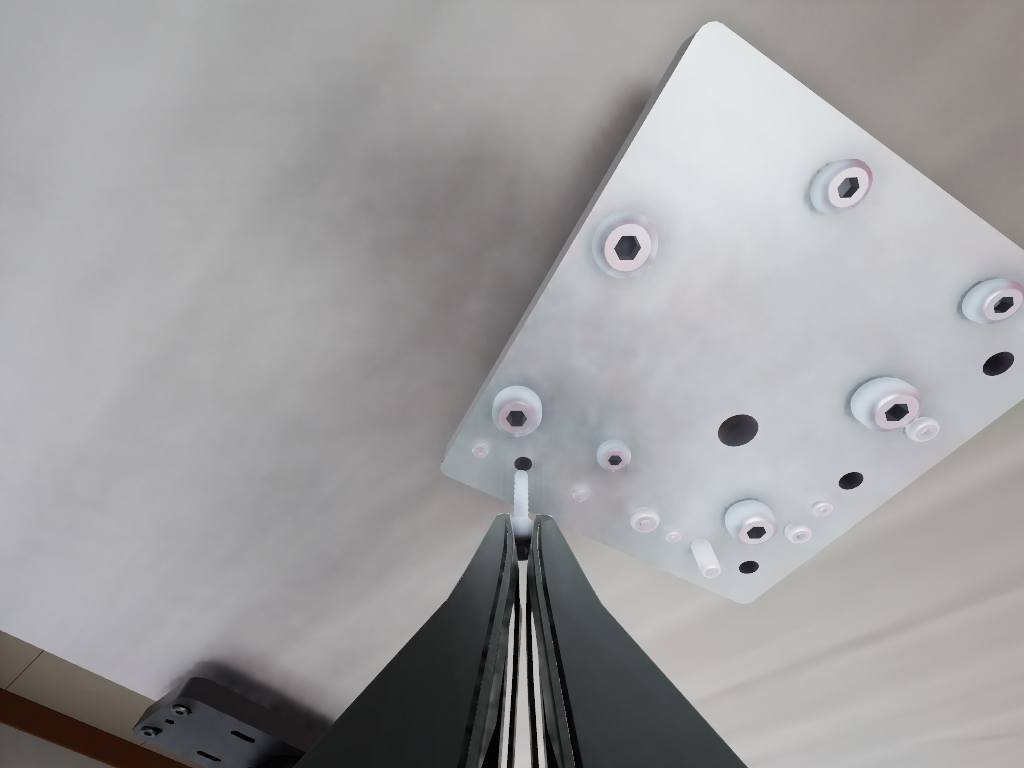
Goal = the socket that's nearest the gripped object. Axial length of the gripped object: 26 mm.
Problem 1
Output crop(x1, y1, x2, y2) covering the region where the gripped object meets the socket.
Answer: crop(480, 400, 640, 560)
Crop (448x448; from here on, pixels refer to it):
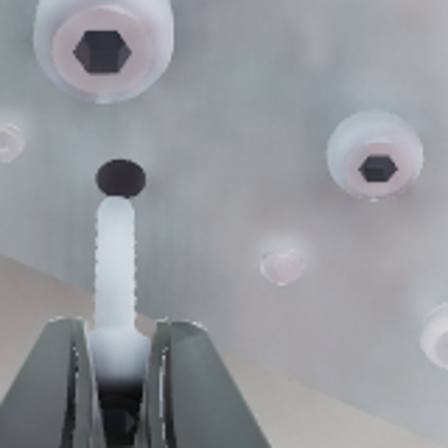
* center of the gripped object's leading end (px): [115, 208]
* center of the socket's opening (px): [120, 179]
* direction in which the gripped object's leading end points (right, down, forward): [0.03, -0.47, 0.88]
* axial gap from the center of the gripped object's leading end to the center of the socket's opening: 2 mm
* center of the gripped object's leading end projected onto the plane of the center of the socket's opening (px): [116, 195]

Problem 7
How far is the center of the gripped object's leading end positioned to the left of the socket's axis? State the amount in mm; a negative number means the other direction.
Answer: 0

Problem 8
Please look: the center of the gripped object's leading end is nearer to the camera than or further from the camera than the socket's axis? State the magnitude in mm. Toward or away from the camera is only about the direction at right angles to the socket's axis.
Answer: 2 mm further

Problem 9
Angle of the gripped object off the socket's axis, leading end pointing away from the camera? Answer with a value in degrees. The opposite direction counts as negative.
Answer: 0
